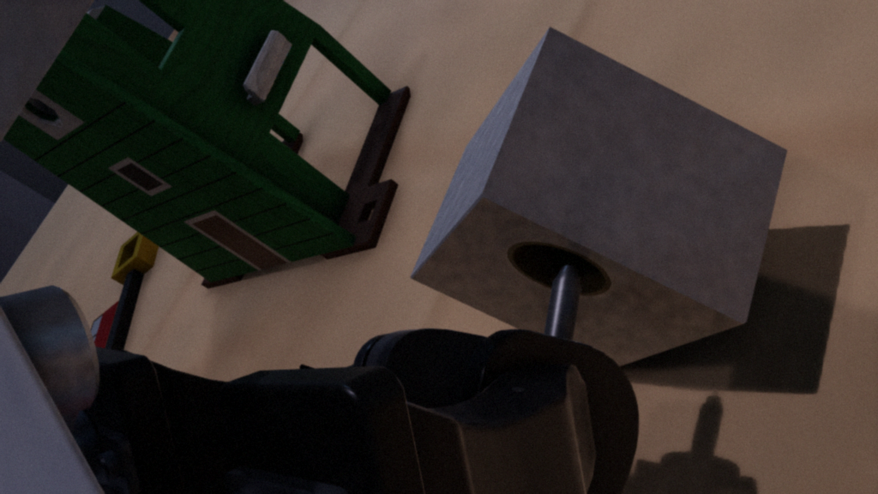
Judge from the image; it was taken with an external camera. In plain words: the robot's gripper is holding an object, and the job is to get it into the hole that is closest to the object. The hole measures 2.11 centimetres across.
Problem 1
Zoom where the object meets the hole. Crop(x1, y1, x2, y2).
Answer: crop(480, 140, 730, 390)
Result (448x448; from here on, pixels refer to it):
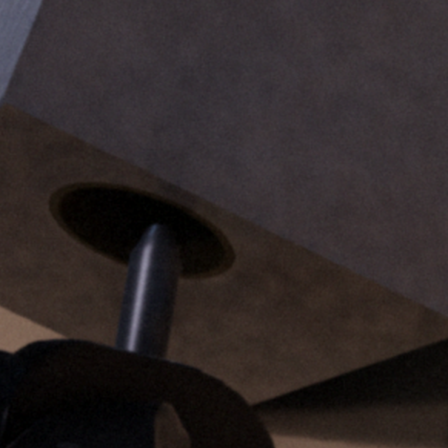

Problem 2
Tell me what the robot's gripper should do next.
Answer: Tilt the object's back end 9 degrees left and 7 degrees to the near side, pivoting on its leading end. Move the object 2.1 mm left and 7.1 mm to the far side. Then guide it straight in.
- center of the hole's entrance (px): [140, 232]
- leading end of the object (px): [161, 226]
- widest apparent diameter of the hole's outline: 174 px
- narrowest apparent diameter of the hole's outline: 69 px
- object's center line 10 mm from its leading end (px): [147, 308]
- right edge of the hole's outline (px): [223, 260]
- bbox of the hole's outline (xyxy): [58, 187, 224, 274]
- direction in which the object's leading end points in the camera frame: [0.20, -0.94, 0.28]
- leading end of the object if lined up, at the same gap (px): [136, 243]
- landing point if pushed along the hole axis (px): [165, 215]
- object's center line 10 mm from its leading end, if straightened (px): [135, 301]
